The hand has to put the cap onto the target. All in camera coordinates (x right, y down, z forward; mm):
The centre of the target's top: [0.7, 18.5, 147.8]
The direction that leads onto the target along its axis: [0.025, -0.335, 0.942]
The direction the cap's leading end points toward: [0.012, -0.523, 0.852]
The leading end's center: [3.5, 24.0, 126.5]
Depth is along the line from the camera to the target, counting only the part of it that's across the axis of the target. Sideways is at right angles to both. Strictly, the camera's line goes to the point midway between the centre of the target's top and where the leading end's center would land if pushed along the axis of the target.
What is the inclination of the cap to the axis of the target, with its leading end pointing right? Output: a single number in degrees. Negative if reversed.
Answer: -0.9

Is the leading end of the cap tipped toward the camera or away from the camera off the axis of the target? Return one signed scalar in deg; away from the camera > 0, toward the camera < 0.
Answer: -12.0

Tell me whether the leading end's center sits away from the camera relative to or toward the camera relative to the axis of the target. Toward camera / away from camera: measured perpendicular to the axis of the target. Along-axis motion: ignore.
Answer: Toward

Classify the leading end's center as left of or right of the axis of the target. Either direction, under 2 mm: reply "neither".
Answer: Right
